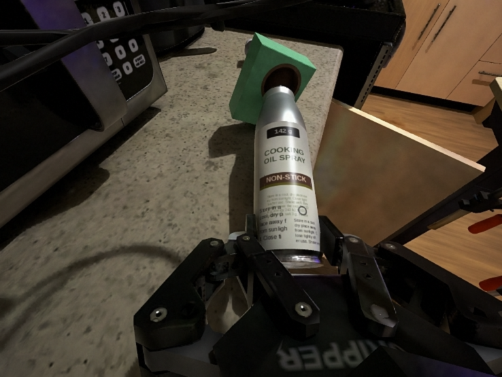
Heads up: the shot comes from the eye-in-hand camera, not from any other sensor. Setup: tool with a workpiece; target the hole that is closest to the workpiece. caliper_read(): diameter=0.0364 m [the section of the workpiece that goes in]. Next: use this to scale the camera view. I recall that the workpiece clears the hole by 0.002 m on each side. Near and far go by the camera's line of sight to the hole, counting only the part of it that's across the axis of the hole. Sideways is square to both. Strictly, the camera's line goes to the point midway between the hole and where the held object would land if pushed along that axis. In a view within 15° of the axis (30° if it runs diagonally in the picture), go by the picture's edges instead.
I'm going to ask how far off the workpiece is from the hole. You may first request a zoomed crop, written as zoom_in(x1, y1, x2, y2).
zoom_in(210, 40, 390, 220)
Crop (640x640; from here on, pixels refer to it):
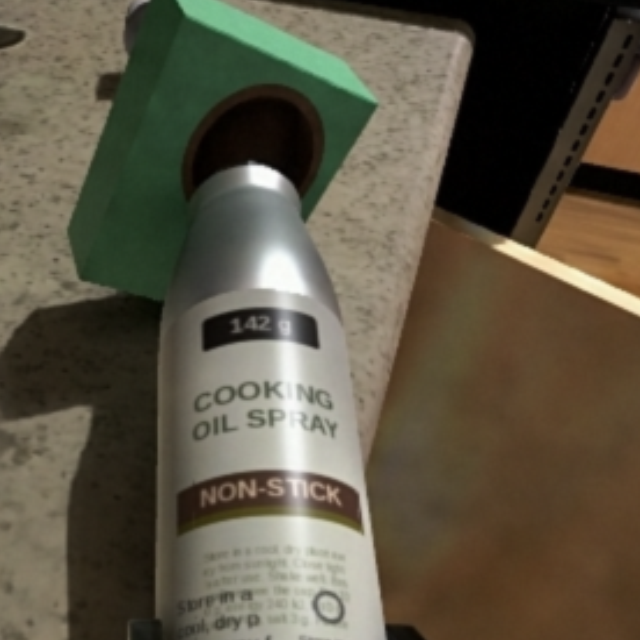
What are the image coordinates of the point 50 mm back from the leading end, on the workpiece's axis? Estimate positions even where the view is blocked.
[248, 311]
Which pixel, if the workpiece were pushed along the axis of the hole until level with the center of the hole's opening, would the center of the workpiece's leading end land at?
[237, 186]
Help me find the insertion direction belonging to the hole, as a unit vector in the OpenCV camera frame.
[-0.20, -0.80, 0.57]
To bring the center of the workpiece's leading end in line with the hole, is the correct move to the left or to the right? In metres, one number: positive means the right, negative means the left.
0.0074
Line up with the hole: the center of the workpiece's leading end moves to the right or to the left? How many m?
right, 0.0074 m
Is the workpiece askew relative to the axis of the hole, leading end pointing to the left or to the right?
right
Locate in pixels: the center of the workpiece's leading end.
[241, 193]
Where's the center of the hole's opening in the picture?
[252, 164]
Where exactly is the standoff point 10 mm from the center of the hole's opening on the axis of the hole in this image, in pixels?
[262, 180]
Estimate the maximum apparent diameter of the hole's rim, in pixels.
138 px
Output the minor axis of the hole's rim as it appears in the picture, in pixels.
109 px
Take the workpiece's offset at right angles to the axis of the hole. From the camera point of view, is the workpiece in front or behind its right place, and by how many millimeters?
Behind, 3.7 mm
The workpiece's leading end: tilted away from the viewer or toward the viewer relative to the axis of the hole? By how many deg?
toward, 1°
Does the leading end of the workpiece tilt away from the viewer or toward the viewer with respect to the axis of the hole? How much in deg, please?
toward, 1°
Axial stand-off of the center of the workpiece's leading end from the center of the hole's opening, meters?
0.0042 m
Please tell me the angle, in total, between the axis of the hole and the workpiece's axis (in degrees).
15°
